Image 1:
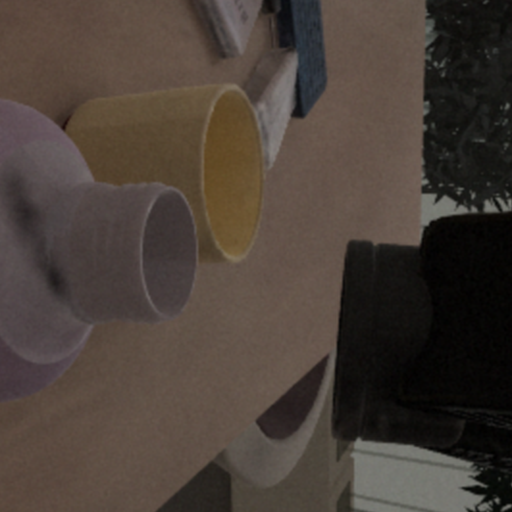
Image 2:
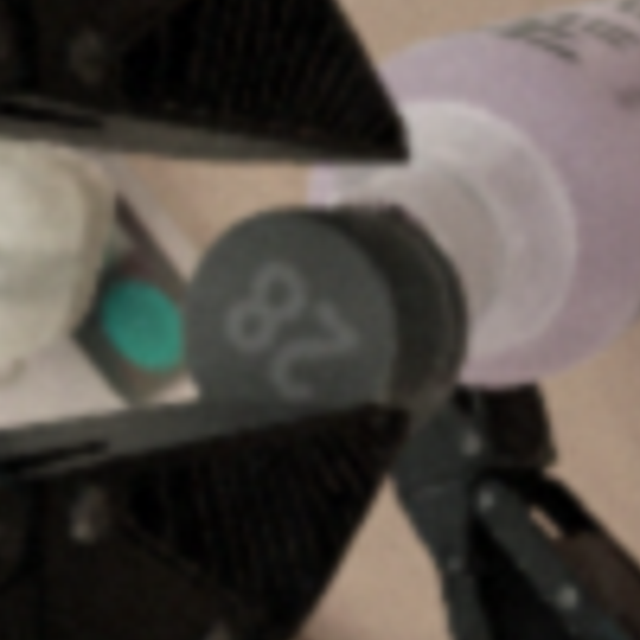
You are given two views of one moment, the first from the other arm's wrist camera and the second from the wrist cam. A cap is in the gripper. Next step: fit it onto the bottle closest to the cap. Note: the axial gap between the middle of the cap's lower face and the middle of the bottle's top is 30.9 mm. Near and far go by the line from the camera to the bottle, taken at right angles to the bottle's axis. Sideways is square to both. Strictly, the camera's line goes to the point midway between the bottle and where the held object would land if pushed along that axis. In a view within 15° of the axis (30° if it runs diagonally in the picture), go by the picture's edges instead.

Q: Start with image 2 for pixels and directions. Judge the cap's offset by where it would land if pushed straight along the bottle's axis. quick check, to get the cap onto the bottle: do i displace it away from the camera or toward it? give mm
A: away from the camera, 12.3 mm
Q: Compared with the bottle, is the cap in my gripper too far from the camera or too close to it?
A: It's too close to the camera.
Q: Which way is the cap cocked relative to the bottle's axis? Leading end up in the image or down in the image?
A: down
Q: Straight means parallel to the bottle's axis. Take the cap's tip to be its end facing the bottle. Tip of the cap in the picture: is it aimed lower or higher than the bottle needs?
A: lower
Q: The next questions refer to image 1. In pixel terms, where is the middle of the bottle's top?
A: (170, 254)
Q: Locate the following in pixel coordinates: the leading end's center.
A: (338, 339)
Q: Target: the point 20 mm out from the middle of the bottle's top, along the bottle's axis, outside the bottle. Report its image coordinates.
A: (280, 255)
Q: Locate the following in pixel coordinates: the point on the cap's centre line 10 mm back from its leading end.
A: (408, 345)
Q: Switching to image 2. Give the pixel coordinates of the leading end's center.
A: (362, 325)
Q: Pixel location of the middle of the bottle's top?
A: (378, 270)
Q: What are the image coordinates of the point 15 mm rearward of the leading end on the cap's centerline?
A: (295, 329)
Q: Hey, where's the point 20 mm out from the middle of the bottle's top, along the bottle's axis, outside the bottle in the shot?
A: (310, 306)
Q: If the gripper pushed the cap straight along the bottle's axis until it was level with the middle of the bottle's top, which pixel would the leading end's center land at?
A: (462, 266)
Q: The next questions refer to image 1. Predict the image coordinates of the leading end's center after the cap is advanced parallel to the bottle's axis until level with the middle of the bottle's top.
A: (159, 327)
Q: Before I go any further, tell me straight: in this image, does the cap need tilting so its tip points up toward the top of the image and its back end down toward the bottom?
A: No
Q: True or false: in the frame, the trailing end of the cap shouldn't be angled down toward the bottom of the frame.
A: True
